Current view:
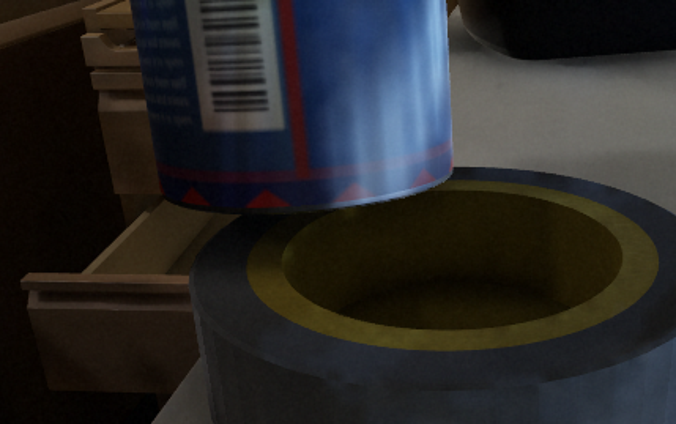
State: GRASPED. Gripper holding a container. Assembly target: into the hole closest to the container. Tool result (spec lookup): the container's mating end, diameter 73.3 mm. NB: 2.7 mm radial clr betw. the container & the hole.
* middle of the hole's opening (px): [451, 248]
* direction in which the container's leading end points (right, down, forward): [0.05, 0.94, 0.35]
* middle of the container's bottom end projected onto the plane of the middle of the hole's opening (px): [313, 212]
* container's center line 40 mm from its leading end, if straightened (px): [294, 17]
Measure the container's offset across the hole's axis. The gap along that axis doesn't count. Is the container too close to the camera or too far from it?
Too far
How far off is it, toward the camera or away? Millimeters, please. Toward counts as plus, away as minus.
-27.5 mm
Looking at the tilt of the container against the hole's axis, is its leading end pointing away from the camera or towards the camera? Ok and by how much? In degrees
towards, 8 degrees
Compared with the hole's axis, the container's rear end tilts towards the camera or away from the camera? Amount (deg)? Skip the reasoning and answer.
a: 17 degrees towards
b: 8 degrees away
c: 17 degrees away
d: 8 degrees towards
b
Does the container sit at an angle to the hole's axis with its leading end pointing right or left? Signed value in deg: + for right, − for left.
1
